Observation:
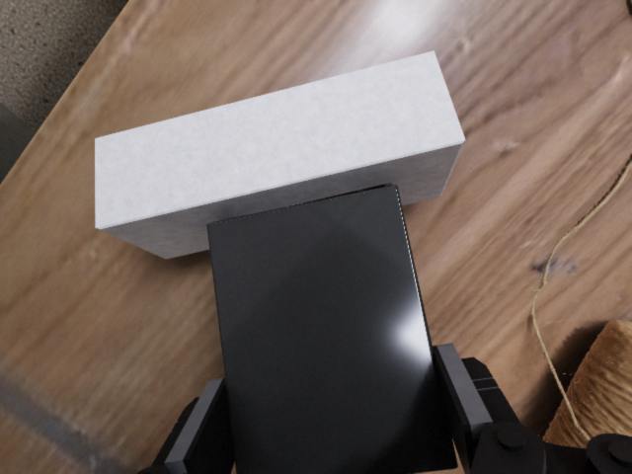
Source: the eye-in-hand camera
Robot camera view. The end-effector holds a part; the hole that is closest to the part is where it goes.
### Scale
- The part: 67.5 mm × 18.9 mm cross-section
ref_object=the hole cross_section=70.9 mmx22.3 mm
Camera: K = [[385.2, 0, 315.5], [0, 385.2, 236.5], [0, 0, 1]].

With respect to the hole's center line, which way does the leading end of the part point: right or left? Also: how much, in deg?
1 degree right

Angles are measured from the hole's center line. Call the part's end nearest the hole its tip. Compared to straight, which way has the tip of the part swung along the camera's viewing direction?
Toward the camera

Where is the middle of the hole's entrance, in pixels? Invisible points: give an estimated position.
[305, 213]

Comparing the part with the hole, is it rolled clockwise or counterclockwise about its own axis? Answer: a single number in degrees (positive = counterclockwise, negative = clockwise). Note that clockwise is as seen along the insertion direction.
2

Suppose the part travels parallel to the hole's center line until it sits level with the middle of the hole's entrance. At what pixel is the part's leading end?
[301, 198]

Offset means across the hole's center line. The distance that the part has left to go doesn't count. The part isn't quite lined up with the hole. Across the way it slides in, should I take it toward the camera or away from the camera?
away

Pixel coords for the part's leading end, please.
[303, 207]

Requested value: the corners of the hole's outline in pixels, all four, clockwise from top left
[211, 224], [392, 182], [389, 204], [231, 240]

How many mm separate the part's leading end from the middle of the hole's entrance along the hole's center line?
3.9 mm

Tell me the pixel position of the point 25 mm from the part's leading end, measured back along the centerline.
[314, 275]

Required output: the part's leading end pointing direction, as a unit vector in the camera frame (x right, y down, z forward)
[-0.17, -0.97, 0.18]
